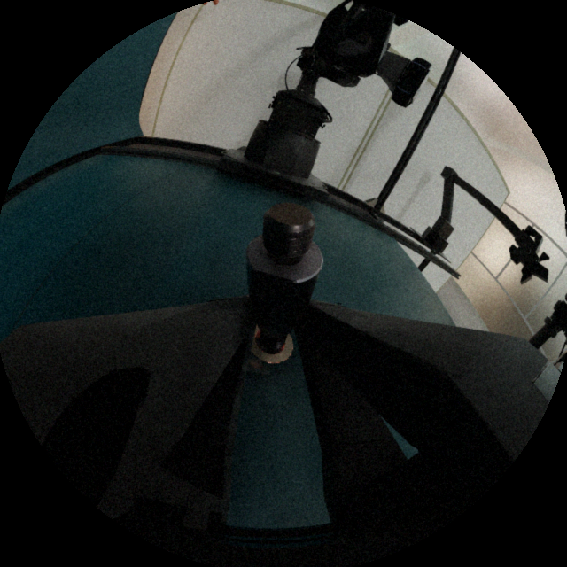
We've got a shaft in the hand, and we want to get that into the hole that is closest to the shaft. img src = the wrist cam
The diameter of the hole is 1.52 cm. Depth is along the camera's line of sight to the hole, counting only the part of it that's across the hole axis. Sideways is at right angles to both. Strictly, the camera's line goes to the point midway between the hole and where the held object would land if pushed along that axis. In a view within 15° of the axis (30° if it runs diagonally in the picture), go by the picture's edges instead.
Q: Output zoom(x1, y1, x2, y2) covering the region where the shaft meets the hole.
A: zoom(240, 270, 350, 380)
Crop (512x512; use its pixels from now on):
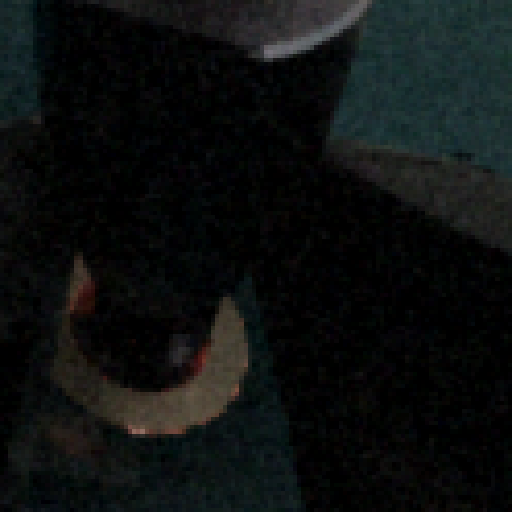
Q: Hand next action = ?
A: Tilt the shaft's top 9.8° right and 15.0° to the far side, pivoting on its bottom. Move the shaft 1.9 mm to the far side. Then push it straight in.
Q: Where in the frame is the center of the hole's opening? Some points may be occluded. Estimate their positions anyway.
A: [141, 327]
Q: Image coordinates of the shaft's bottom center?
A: [155, 324]
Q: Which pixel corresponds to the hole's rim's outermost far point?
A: [171, 281]
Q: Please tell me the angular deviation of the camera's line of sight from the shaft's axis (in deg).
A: 23.2°
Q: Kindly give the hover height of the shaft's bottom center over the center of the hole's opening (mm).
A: 4.5 mm
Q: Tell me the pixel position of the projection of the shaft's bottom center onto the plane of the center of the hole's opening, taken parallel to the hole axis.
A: [141, 345]
